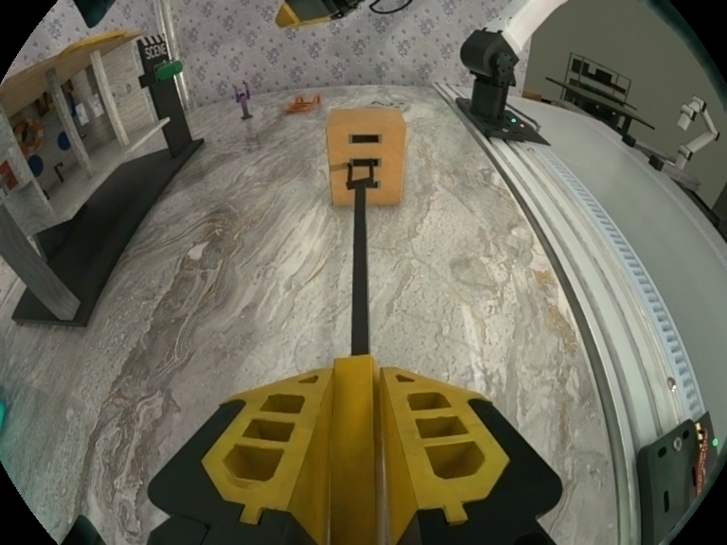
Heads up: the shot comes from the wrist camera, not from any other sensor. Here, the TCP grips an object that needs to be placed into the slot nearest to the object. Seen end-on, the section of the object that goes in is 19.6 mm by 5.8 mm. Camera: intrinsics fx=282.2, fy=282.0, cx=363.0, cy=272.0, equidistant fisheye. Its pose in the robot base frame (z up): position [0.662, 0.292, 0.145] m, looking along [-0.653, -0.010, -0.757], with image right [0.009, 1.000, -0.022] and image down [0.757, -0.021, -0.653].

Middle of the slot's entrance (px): [365, 162]
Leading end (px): [360, 163]
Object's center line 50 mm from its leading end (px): [360, 197]
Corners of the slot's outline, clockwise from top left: [352, 159], [378, 159], [378, 166], [352, 166]
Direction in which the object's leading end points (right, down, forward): [-0.01, -0.75, 0.66]
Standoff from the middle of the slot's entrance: 0.5 mm
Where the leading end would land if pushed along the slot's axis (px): [360, 162]
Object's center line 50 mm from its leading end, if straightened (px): [360, 198]
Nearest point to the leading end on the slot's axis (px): [365, 163]
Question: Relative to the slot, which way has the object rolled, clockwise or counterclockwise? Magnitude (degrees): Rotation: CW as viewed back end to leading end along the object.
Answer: Counterclockwise, 12 deg
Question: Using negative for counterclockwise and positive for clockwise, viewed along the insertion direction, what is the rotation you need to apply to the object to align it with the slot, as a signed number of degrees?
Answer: +12°
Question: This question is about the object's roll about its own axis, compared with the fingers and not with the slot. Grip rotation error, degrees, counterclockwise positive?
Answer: +13°
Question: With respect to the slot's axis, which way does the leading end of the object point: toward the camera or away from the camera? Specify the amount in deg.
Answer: Away, 1 deg
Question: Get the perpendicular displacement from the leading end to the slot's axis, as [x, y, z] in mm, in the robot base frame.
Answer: [0.0, 4.0, 0.0]
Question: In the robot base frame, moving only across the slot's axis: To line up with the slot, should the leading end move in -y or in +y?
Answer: +y
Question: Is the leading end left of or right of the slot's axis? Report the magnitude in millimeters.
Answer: Left, 4.0 mm
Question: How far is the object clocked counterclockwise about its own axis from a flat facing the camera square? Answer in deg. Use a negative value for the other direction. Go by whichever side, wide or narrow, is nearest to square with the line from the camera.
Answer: +13
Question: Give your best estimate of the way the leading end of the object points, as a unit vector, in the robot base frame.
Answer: [-1.00, 0.00, -0.01]
